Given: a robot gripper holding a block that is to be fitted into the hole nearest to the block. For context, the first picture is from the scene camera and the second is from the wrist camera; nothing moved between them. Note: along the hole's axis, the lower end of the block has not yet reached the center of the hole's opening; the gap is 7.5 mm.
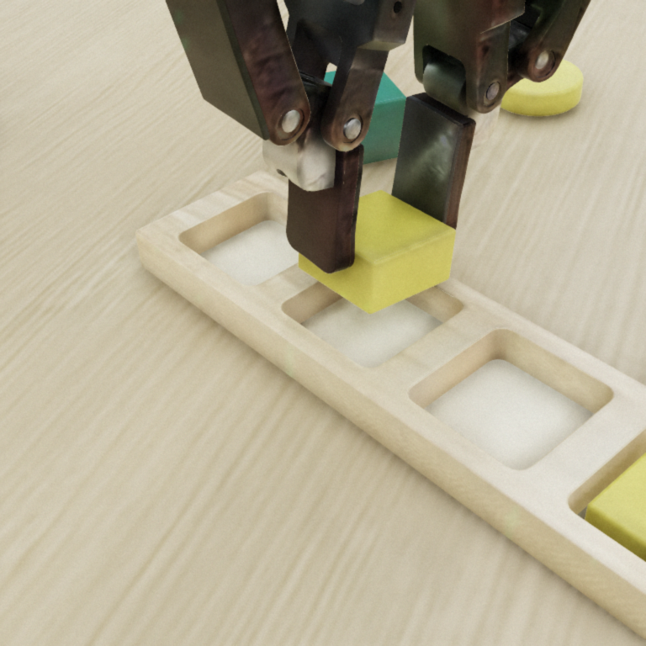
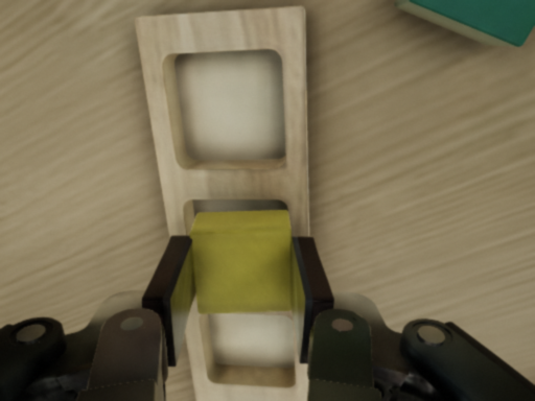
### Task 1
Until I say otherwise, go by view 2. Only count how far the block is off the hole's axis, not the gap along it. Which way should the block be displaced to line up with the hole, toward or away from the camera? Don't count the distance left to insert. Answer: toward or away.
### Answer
away
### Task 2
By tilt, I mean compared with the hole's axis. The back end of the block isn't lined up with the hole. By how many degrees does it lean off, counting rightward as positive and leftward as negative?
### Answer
+7°
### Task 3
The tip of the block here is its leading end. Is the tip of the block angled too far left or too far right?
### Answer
Too far left
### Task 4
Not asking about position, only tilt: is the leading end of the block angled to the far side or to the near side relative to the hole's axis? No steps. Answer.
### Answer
Far side
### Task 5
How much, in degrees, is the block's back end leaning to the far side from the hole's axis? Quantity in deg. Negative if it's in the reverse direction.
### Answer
-4
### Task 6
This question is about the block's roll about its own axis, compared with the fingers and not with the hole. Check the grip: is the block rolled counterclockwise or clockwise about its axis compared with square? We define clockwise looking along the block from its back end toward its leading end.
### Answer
Counterclockwise
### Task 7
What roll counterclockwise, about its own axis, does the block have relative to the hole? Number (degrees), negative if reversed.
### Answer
-1
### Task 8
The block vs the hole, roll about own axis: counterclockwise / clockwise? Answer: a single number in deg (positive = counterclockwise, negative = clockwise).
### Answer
-1
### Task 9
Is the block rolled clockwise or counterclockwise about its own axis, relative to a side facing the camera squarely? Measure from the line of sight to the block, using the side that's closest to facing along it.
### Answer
Counterclockwise
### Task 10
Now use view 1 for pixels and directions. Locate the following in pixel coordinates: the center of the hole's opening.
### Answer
(371, 306)
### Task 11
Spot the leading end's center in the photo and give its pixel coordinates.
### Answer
(373, 274)
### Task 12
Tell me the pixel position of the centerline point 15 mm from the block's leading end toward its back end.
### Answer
(377, 228)
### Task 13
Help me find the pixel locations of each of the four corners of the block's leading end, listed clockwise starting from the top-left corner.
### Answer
(296, 268), (376, 237), (450, 280), (369, 316)
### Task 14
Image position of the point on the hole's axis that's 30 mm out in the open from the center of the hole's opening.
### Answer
(370, 219)
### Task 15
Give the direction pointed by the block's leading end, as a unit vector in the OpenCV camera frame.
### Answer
[-0.06, 0.83, 0.56]
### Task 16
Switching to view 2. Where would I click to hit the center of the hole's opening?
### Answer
(238, 247)
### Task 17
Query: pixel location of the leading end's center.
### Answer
(244, 249)
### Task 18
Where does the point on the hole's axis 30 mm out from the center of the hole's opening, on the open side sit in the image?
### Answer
(220, 293)
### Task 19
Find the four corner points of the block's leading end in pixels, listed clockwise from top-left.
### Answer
(196, 211), (288, 208), (289, 284), (204, 287)
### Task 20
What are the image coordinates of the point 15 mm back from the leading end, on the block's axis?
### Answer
(242, 271)
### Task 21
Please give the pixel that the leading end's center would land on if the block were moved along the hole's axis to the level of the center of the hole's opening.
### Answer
(248, 239)
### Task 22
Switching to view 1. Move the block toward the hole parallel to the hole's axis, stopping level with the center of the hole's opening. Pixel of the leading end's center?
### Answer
(373, 294)
